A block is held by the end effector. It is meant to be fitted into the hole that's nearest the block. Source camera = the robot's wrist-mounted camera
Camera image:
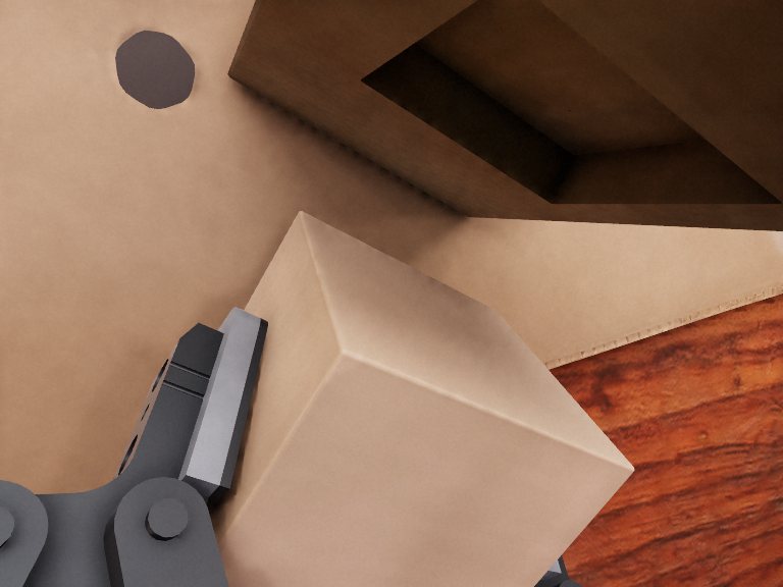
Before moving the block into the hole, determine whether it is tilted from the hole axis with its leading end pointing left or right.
right
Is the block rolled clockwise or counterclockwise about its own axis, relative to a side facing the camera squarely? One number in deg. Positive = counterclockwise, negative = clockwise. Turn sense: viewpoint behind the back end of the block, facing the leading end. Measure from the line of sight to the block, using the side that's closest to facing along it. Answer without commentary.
-32
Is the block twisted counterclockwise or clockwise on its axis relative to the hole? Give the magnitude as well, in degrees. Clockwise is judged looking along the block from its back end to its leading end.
clockwise, 2 degrees
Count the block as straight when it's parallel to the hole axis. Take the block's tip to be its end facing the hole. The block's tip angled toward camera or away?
toward
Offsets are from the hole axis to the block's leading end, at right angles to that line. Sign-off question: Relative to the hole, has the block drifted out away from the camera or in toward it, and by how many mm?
Out away from the camera, 2.6 mm
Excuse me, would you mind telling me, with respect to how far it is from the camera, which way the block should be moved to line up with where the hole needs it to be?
Nearer the camera
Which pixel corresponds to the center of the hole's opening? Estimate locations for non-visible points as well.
(538, 132)
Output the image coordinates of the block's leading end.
(446, 322)
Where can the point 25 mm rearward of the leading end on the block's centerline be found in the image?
(381, 418)
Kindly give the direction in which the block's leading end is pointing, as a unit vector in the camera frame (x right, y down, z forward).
[0.52, -0.81, -0.26]
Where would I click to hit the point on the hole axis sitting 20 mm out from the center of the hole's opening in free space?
(494, 225)
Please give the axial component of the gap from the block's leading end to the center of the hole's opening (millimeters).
40.7 mm
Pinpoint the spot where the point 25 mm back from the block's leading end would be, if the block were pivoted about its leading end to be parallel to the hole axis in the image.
(392, 438)
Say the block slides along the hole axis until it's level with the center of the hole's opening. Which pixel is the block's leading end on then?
(534, 136)
